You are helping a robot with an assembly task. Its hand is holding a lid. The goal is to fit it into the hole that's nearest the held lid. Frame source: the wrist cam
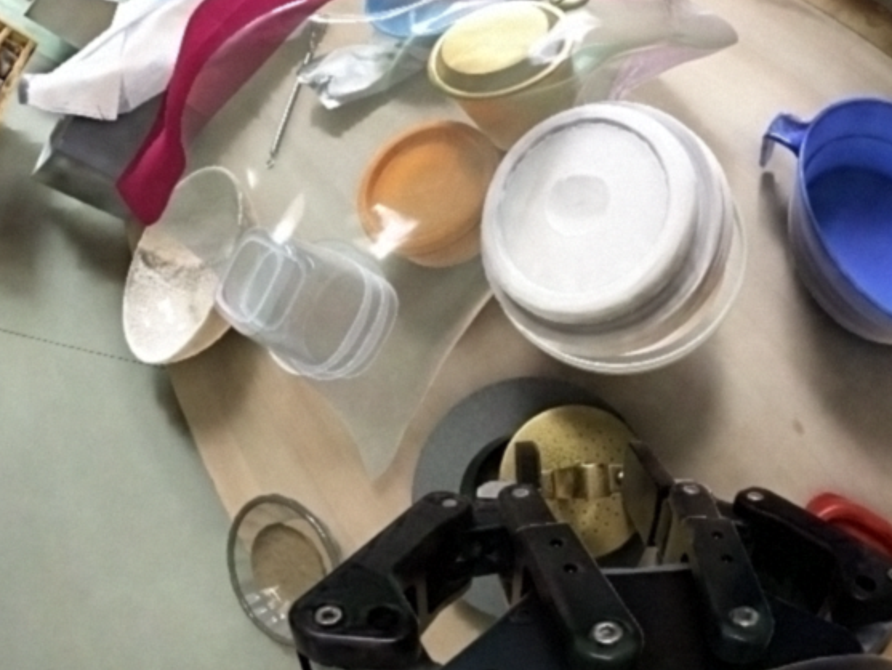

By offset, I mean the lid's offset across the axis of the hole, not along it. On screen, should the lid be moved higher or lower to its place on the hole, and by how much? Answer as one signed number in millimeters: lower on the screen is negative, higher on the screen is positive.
-10 mm
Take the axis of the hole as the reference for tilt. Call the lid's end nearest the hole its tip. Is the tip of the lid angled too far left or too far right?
Too far left
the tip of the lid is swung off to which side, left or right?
left
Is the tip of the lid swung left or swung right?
It's swung left.
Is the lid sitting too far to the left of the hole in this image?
No
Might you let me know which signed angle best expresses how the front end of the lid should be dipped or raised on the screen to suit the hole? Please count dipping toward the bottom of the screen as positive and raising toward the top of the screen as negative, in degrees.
-8°
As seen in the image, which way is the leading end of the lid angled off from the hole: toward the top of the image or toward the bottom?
bottom
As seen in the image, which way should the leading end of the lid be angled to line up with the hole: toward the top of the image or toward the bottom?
top
